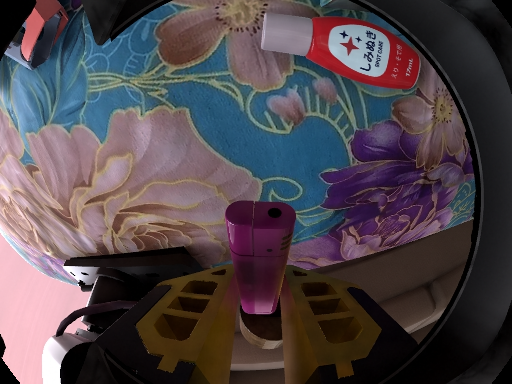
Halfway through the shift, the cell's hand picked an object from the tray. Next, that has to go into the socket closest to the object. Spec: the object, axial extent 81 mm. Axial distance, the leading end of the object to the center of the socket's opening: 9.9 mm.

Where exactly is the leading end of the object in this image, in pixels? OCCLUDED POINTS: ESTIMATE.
[259, 306]
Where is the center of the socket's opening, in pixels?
[273, 309]
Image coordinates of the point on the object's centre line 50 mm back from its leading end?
[259, 266]
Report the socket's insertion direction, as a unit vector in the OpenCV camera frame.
[-0.06, 0.78, 0.62]
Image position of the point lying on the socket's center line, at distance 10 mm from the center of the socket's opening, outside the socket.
[275, 303]
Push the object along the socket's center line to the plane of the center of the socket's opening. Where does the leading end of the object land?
[258, 311]
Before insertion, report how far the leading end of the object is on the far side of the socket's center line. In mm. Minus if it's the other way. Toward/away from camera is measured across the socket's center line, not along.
-4.7
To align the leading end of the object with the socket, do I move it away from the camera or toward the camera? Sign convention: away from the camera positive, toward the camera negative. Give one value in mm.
+4.7
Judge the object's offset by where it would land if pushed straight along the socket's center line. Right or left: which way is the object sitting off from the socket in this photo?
left
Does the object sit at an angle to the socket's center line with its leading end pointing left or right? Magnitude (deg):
right, 3°
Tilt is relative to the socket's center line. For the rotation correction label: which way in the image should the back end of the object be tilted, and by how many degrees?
Right, 3°
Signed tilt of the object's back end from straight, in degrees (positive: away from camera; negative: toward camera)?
-3°
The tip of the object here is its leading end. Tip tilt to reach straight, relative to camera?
3° toward the camera.
